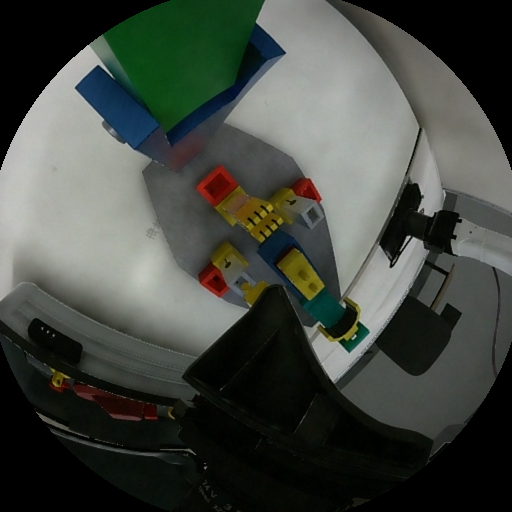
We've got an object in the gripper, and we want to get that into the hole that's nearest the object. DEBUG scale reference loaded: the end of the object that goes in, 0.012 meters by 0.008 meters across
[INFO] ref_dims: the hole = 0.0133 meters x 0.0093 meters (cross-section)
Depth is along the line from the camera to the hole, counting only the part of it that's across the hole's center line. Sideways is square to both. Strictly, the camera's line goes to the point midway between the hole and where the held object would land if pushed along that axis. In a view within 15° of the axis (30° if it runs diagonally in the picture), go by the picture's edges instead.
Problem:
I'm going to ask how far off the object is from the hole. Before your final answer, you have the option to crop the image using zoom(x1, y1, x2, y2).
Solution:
zoom(190, 240, 290, 340)
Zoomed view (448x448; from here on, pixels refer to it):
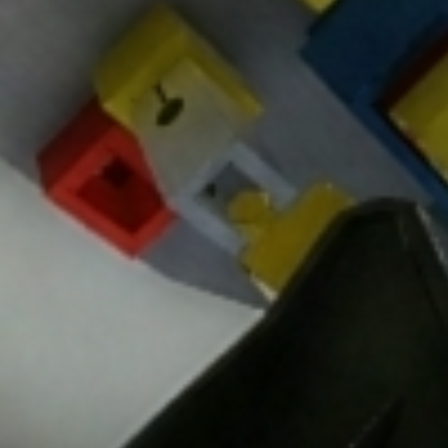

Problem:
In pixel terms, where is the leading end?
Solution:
(250, 216)

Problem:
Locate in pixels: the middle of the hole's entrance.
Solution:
(234, 199)

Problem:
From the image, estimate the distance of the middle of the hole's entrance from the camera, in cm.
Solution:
17.8 cm

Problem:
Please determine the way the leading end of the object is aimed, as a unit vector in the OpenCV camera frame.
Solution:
[-0.55, -0.24, 0.80]

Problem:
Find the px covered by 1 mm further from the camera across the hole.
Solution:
3.8

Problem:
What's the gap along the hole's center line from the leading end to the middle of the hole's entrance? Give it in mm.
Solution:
14.4 mm

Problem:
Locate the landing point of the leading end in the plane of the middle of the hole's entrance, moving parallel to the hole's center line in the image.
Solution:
(229, 180)

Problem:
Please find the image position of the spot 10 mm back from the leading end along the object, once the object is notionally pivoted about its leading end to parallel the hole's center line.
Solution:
(267, 245)

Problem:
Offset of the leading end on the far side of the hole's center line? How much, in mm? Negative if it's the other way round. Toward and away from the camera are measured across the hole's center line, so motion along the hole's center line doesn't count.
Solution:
-5.1

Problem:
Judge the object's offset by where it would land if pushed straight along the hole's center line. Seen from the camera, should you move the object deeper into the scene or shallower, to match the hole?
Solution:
Deeper

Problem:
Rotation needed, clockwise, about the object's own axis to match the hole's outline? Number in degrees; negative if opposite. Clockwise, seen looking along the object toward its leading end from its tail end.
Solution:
-11

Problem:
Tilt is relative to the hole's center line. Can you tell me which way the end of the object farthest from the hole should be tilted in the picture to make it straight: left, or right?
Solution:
Left

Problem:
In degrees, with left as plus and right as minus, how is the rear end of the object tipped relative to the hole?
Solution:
-15°
